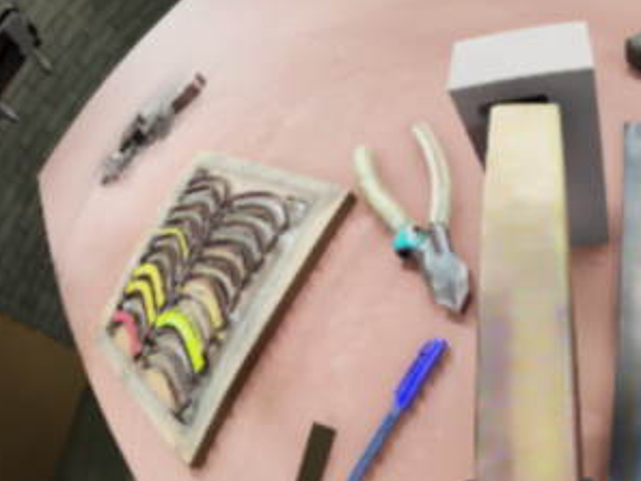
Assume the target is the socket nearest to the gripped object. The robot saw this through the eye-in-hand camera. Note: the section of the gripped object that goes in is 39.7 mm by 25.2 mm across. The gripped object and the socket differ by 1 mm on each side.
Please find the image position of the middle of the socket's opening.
[521, 135]
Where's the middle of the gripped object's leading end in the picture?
[526, 141]
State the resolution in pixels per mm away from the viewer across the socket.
1.6
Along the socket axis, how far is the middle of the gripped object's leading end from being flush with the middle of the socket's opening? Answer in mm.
8 mm
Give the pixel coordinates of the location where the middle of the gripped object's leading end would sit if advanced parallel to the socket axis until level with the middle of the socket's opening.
[526, 128]
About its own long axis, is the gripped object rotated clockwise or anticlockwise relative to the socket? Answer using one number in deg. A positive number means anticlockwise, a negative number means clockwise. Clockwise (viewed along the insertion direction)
-10
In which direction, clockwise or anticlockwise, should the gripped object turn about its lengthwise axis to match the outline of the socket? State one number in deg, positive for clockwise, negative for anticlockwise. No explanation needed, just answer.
-10
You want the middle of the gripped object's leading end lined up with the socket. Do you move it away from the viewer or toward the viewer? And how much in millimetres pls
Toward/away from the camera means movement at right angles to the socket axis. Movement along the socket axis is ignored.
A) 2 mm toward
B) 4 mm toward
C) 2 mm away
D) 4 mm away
D
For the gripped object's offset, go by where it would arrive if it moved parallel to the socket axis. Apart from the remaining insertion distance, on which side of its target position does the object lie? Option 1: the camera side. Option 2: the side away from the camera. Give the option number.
1
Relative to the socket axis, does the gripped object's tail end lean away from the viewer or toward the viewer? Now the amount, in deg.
toward, 6°
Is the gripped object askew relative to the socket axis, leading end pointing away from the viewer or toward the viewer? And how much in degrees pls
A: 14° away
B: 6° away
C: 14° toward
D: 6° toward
B
